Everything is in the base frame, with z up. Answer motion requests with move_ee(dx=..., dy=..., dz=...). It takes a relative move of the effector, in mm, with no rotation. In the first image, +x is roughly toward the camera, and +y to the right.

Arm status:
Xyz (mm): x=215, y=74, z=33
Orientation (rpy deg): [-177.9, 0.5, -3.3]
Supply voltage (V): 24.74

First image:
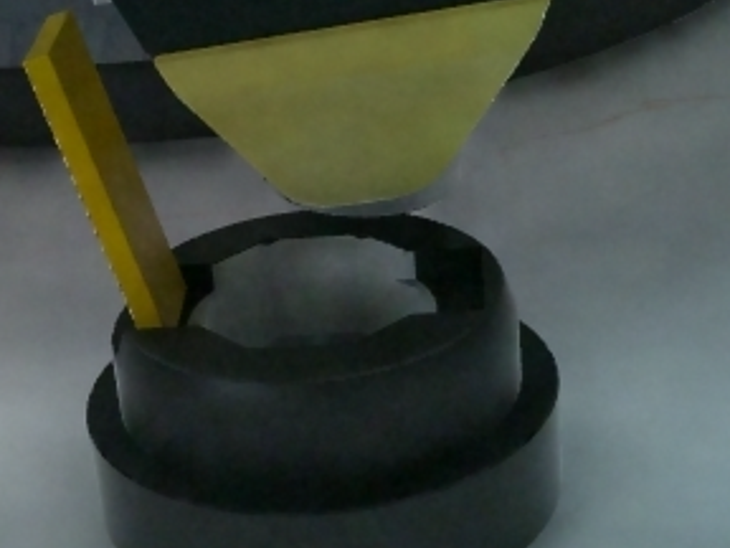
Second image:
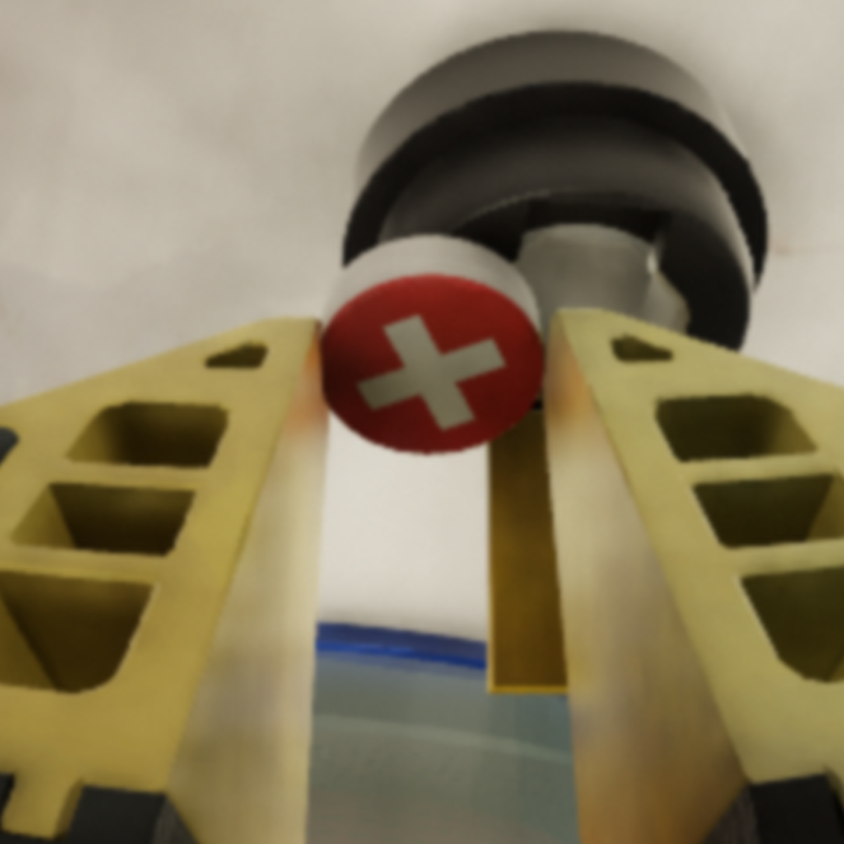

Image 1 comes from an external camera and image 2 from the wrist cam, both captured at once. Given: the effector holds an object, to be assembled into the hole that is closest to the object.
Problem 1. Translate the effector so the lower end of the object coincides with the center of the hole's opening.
move_ee(dx=15, dy=-6, dz=-5)
